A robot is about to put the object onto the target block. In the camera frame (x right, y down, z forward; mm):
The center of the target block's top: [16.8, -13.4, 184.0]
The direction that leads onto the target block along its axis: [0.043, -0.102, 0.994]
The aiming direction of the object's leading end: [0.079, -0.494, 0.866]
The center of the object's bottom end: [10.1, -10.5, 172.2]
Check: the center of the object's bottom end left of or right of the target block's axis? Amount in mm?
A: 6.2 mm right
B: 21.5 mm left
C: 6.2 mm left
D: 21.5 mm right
C
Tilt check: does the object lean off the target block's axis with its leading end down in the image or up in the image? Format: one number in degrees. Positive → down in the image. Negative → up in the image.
-24
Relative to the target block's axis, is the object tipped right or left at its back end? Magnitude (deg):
2° left
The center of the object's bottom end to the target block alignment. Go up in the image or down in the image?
Up
